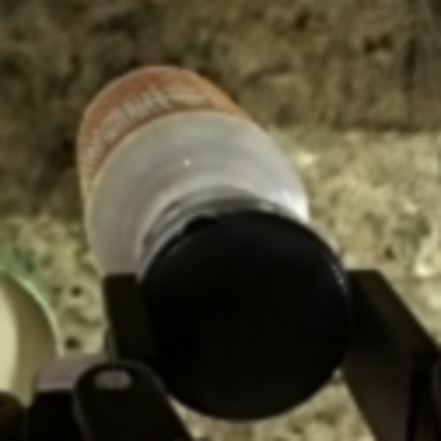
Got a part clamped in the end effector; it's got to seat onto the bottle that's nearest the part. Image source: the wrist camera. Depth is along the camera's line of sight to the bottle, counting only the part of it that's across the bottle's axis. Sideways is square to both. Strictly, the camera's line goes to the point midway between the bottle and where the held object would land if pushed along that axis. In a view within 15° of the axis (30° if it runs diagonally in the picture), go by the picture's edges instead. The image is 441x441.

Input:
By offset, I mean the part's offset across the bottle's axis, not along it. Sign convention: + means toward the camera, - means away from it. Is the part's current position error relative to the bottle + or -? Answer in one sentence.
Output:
The error is -.
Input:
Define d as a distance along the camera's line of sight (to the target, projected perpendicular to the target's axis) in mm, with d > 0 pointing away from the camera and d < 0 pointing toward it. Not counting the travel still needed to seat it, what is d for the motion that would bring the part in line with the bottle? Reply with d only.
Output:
-5.4
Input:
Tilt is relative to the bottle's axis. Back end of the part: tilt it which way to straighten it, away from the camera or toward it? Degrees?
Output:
Away from the camera, 4.4°
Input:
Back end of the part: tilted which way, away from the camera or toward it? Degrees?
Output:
Toward the camera, 4.4°
